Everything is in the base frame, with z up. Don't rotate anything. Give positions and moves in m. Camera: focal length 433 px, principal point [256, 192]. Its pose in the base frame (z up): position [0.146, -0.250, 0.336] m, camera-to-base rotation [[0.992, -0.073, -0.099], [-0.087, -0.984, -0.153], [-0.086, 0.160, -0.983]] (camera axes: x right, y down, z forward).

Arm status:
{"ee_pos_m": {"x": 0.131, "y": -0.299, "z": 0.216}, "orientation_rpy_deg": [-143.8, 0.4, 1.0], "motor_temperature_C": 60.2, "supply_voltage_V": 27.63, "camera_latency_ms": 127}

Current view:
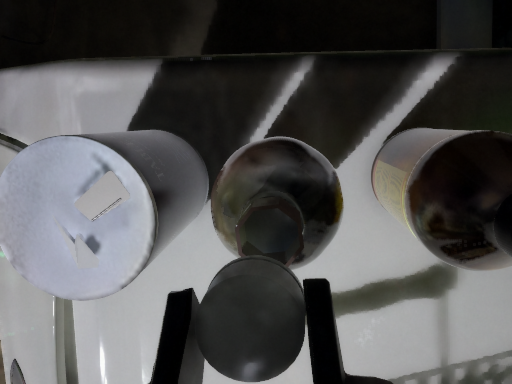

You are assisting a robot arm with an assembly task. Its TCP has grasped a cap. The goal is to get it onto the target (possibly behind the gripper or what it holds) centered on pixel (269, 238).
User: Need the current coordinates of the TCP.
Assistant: {"x": 0.131, "y": -0.299, "z": 0.216}

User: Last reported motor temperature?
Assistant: 60.2 C

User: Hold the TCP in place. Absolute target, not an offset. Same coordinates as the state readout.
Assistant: {"x": 0.131, "y": -0.299, "z": 0.216}

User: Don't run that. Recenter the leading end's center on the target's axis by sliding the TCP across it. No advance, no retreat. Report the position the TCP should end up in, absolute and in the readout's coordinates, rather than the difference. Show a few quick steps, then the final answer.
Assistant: Now at {"x": 0.131, "y": -0.299, "z": 0.216}
Move by {"x": 0.004, "y": 0.014, "z": 0.000}
x: 0.131 + 0.004 = 0.135
y: -0.299 + 0.014 = -0.285
z: 0.216 + 0.000 = 0.216
Answer: {"x": 0.135, "y": -0.285, "z": 0.216}
